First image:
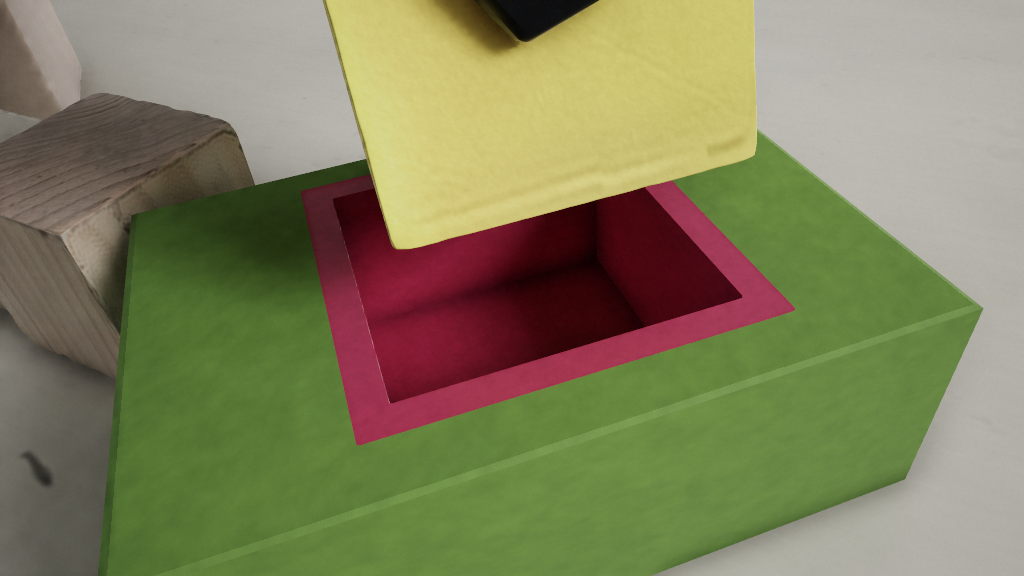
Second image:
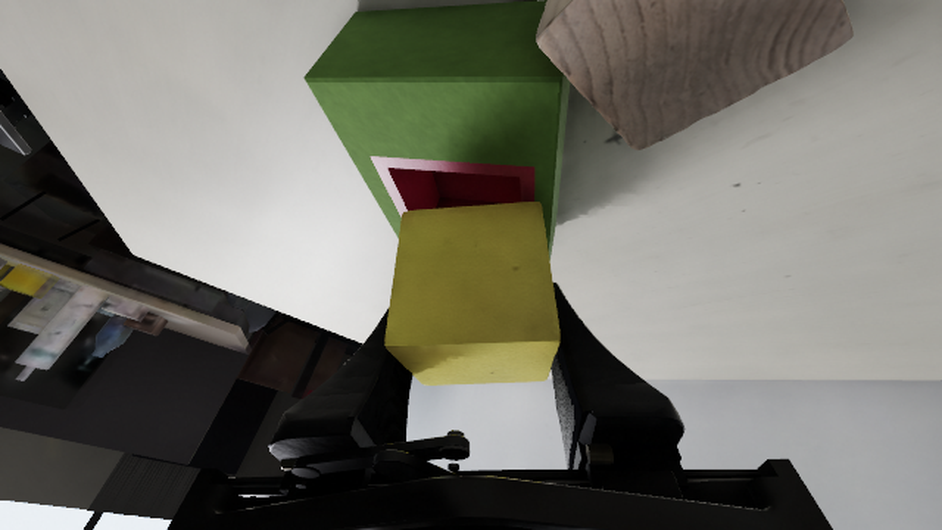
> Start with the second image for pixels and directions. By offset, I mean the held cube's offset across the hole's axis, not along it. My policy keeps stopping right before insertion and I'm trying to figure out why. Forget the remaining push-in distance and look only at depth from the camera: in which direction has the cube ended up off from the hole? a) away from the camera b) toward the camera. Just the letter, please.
a
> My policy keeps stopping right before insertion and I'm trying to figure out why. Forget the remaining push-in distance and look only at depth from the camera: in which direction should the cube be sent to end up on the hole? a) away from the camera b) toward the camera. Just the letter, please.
b
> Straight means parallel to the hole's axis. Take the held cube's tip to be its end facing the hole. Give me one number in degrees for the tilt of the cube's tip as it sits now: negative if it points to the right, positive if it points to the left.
+13°
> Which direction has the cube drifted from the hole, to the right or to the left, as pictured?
It has drifted to the right.
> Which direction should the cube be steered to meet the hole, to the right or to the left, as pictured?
It should be steered to the left.
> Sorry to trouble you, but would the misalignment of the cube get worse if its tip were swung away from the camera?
Yes
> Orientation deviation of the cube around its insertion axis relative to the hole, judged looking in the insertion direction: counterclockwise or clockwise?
clockwise
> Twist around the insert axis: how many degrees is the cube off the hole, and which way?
2°, clockwise
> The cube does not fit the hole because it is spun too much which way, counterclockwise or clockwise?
clockwise
